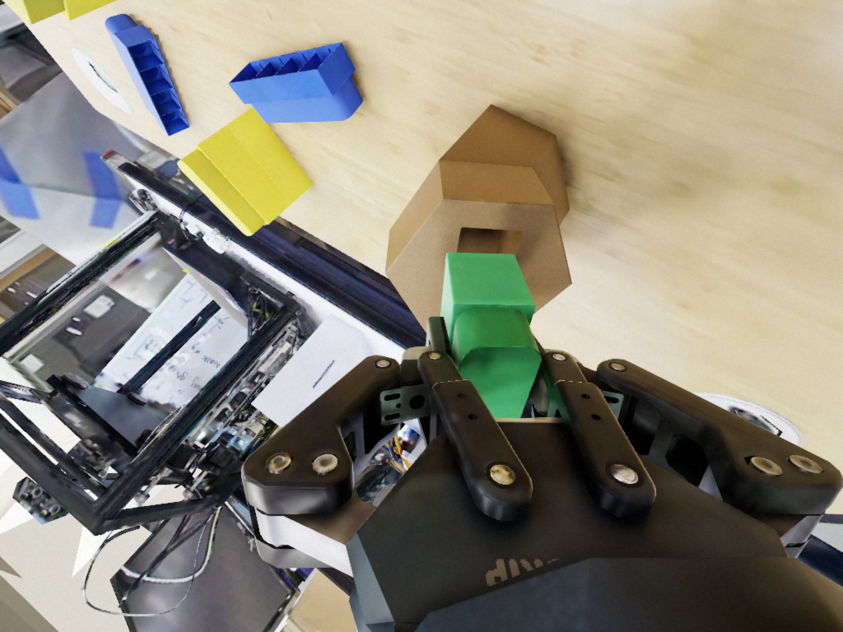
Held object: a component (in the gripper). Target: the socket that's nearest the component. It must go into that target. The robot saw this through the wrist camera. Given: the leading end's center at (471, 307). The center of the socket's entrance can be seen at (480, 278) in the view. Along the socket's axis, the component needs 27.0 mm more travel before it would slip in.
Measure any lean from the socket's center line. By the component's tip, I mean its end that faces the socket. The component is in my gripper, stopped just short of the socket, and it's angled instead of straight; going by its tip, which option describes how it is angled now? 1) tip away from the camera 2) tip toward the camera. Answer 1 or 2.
1
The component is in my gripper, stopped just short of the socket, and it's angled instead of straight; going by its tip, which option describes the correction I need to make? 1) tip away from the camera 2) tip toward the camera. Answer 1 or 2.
2
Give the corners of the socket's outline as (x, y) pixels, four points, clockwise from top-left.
(461, 227), (523, 231), (495, 320), (445, 317)
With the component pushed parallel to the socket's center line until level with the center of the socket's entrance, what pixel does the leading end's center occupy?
(466, 274)
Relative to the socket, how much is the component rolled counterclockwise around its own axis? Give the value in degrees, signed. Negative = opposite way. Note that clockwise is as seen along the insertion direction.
+2
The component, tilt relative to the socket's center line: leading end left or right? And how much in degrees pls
1 degree left
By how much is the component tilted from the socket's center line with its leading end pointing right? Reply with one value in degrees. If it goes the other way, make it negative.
-1
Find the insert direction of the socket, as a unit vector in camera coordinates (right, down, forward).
[-0.01, -0.70, 0.72]
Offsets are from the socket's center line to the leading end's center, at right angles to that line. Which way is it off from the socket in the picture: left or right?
Left
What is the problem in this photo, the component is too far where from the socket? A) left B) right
A
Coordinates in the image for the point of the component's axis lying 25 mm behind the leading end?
(478, 341)
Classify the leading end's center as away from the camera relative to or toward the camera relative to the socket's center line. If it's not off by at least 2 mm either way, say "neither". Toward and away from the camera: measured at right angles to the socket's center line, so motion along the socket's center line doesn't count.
toward
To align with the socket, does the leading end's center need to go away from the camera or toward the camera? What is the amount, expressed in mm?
4.8 mm away
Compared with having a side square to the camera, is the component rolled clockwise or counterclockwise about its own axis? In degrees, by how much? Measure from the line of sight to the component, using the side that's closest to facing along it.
16 degrees clockwise
